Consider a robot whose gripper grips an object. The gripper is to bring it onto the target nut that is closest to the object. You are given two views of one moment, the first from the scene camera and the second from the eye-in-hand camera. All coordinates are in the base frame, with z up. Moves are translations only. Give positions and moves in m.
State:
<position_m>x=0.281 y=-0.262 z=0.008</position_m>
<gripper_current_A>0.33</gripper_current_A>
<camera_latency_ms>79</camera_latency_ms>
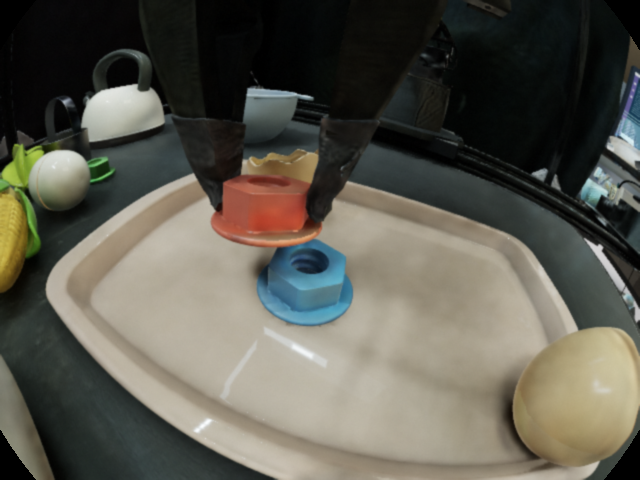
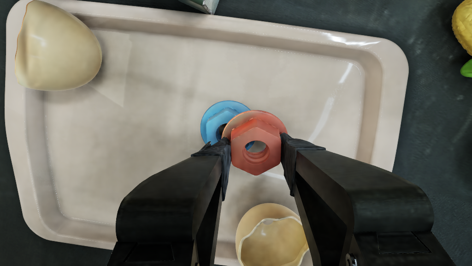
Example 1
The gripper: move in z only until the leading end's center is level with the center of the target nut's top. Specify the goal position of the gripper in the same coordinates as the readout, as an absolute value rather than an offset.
x=0.281 y=-0.262 z=-0.002
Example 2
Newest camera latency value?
79 ms
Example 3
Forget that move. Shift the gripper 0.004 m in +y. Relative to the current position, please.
x=0.000 y=0.004 z=0.000
